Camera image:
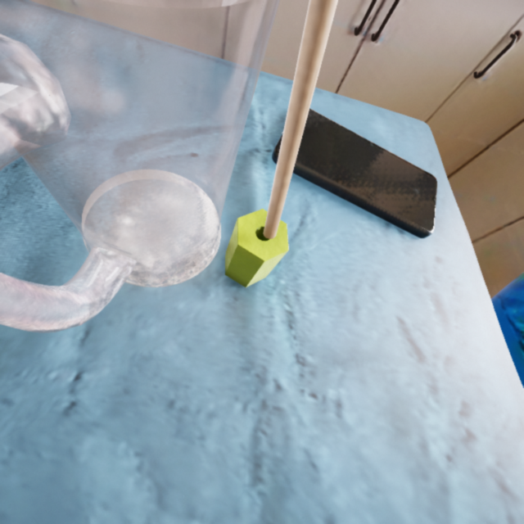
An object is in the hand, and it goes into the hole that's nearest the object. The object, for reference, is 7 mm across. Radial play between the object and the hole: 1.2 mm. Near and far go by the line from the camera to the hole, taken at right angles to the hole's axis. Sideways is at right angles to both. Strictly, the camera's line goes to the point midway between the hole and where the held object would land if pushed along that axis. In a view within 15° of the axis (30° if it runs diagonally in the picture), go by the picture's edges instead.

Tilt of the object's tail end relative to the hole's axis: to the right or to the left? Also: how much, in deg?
left, 12°

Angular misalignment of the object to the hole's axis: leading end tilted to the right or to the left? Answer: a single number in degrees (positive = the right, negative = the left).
12

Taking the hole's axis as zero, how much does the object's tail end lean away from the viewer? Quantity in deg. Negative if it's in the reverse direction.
4

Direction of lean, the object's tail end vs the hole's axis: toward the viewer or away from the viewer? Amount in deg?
away, 4°

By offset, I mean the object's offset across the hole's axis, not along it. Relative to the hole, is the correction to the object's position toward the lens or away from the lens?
Away from the lens

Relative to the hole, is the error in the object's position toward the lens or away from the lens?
Toward the lens

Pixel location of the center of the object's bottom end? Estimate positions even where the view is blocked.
[269, 234]

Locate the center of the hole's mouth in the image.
[263, 233]

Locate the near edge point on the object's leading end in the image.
[266, 238]

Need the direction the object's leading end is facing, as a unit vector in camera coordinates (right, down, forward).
[-0.12, 0.53, 0.84]

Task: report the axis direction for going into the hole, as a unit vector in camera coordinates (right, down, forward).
[-0.27, 0.38, 0.88]

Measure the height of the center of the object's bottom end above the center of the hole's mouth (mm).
7 mm

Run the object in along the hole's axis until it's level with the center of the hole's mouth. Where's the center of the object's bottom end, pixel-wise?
[265, 240]

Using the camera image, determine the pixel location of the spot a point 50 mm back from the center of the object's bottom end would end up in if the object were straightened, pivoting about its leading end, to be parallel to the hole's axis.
[309, 169]

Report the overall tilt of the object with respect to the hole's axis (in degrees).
12°
